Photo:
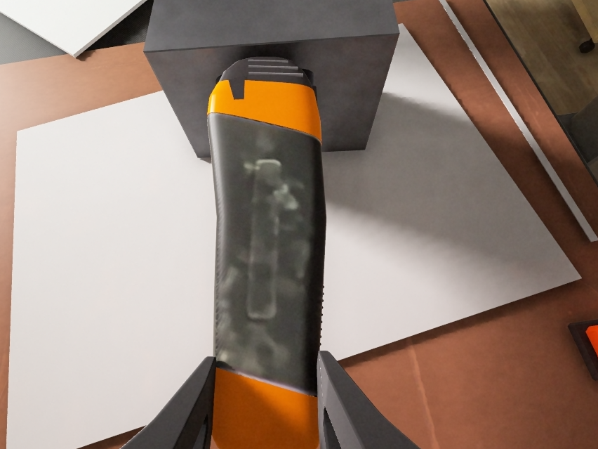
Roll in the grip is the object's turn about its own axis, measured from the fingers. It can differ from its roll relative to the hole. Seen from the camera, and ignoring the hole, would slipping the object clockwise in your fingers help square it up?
Yes

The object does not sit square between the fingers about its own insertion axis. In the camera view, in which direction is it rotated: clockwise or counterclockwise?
Counterclockwise

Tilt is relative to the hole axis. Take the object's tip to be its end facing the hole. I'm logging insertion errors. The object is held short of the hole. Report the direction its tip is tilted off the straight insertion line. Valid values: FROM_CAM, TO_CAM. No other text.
TO_CAM

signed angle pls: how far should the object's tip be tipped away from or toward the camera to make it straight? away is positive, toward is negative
+4.9°

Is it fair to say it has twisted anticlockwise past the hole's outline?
No

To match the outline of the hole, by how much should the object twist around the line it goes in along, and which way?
Anticlockwise, 4.1°.

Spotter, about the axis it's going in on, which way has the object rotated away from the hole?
Clockwise

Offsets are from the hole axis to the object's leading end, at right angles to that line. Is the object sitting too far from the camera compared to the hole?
No
